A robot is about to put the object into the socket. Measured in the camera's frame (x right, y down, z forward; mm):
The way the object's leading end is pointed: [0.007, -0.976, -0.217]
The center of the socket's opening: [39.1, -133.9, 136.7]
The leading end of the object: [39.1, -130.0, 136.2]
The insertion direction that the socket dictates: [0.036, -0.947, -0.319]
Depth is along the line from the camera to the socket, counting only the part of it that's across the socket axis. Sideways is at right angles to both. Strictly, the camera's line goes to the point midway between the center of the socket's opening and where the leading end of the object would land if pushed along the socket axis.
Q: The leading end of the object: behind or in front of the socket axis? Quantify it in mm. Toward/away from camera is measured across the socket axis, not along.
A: In front, 2 mm
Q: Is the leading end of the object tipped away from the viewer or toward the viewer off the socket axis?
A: Away
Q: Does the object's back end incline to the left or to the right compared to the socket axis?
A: Right
